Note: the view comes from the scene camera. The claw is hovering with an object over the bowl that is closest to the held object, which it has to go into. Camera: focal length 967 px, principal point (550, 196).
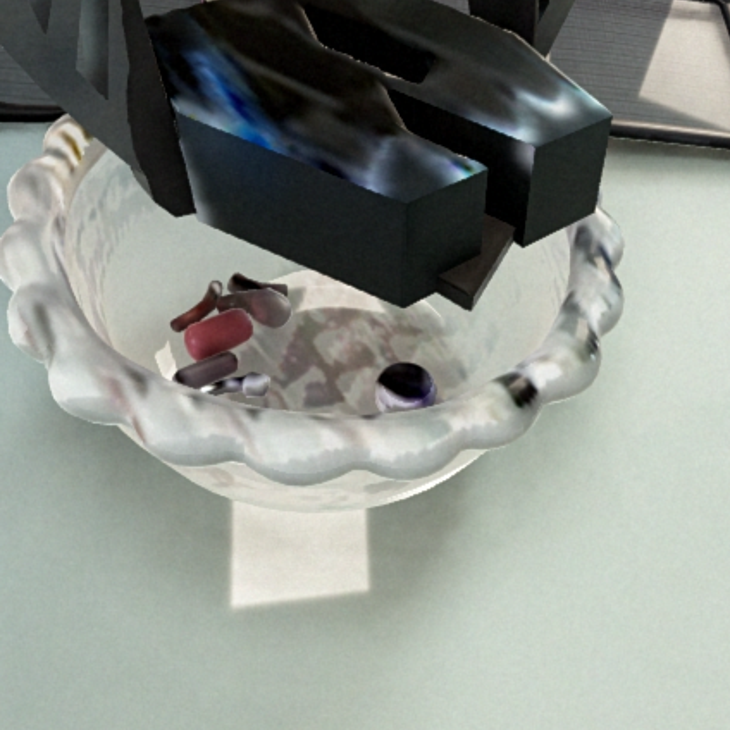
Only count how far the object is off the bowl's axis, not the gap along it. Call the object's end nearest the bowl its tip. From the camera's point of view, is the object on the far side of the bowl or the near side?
The near side

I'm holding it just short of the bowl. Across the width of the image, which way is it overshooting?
To the right.

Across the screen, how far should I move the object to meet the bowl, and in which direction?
4.7 mm to the left

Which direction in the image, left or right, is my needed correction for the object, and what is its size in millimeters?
Left, 4.7 mm
